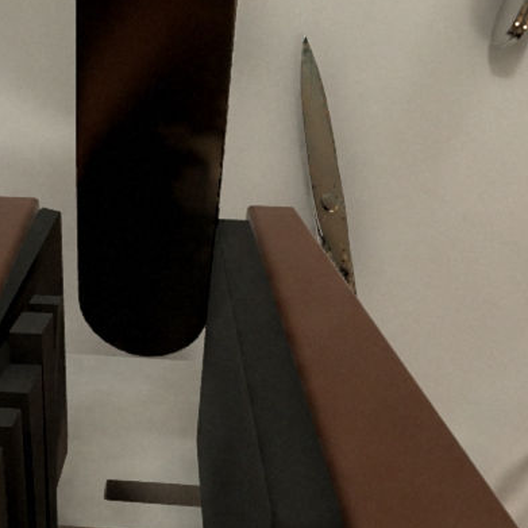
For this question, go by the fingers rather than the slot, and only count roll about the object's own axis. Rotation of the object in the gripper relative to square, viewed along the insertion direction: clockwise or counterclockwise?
Clockwise

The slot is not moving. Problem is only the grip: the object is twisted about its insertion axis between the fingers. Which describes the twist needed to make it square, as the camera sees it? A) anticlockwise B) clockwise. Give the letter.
A

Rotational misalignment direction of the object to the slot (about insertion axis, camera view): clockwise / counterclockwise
clockwise

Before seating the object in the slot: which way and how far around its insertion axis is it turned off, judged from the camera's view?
clockwise 7°

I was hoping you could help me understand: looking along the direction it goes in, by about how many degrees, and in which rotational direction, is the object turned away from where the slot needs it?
7° clockwise

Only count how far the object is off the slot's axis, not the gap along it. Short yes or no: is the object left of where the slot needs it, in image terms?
Yes

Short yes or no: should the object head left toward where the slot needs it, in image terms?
No

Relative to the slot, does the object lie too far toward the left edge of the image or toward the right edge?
It lies too far toward the left edge.

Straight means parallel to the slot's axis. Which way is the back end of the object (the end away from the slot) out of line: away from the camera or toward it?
Toward it
